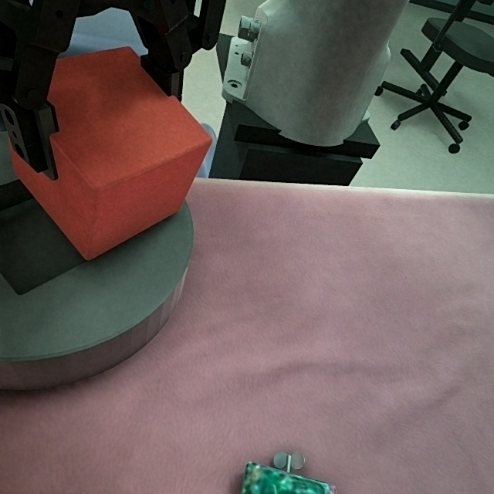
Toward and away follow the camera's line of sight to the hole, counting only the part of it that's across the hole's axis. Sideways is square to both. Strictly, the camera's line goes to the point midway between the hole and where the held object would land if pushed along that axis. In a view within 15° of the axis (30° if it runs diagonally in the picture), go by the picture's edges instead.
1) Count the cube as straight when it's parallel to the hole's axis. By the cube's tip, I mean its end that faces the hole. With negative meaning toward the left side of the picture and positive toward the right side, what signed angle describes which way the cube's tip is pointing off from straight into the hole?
-5°
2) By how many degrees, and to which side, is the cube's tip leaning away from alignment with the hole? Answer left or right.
5 degrees, left
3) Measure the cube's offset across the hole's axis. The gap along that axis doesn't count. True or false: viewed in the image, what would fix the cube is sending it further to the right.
False
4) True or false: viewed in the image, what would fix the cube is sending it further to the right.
False
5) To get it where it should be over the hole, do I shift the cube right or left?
left
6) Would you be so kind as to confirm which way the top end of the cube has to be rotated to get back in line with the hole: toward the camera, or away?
Away
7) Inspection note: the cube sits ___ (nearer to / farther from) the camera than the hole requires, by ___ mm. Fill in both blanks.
Farther from, 10 mm
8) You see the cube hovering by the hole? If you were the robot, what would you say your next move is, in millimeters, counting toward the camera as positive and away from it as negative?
+10 mm
